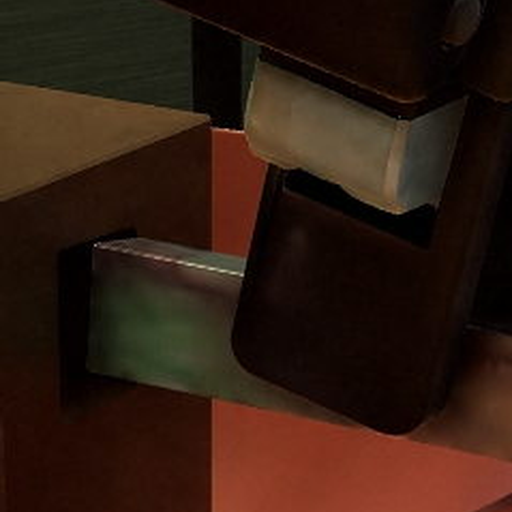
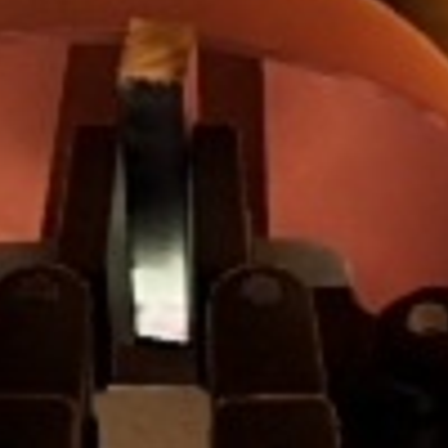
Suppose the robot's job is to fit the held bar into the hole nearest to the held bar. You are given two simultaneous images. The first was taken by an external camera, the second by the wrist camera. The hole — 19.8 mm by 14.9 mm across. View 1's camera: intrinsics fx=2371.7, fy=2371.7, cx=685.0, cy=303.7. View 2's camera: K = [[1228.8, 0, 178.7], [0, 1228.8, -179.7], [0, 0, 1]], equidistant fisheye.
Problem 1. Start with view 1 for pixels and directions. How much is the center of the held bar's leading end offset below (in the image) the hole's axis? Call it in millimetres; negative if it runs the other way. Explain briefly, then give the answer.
Leading end at (112, 300), hole at (99, 321)
Gap along the axis ≈ 1.9 mm
Pushed straight in, it lands at (96, 297)
Its miss has a component of 23.1 px toward the top of the picture
Scale that way ≈ 9.36 px/mm
Offset = 23.1 / 9.36 = 2.5 mm
Final answer: -2.5
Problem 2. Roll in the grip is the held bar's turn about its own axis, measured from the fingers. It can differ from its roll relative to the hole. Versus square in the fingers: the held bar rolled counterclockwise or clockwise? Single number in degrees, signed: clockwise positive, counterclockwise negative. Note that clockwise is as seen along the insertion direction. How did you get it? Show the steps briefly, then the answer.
Across its leading end, its midline runs from (107, 363) to (116, 236)
Square in the fingers, that would run from (113, 361) to (110, 238)
So it's rolled about 8° clockwise
Final answer: 8
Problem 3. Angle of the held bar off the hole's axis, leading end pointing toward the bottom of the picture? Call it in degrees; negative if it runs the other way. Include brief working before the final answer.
Leading end at (112, 300)
30 mm back along its center line: (361, 354)
If it were straight, that would be at (363, 349)
The difference has a component of 5.6 px toward the bottom of the picture
At about 9.77 px/mm, that's 5.6 / 9.77 = 0.6 mm
Its back end leans asin(0.6 / 30) = 1° that way, so its leading end points toward the top of the picture
Final answer: -1
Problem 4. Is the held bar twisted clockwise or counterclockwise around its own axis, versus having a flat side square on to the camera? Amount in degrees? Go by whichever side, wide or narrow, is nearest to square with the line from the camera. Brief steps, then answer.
Across its leading end, its midline runs from (107, 363) to (116, 236)
Square to the camera, that would run from (97, 364) to (126, 236)
So it's rolled about 16° counterclockwise
Final answer: 16 degrees counterclockwise
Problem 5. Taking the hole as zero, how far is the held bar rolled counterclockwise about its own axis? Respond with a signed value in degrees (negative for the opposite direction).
-6
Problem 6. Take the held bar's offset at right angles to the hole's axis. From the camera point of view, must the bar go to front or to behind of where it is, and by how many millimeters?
To behind, 1.5 mm
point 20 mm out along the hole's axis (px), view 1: (263, 353)
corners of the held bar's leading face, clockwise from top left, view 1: (90, 242), (140, 230), (132, 355), (82, 372)
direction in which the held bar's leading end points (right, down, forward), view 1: [-0.93, -0.19, 0.32]
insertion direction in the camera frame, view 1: [-0.93, -0.17, 0.31]
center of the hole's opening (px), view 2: (166, 301)
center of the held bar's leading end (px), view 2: (168, 308)
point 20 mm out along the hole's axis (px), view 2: (161, 226)
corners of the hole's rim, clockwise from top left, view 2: (125, 256), (211, 257), (209, 348), (118, 347)
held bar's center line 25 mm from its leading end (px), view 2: (163, 209)
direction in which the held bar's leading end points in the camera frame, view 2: [0.02, 0.87, 0.50]
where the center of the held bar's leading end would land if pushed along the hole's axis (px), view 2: (168, 315)
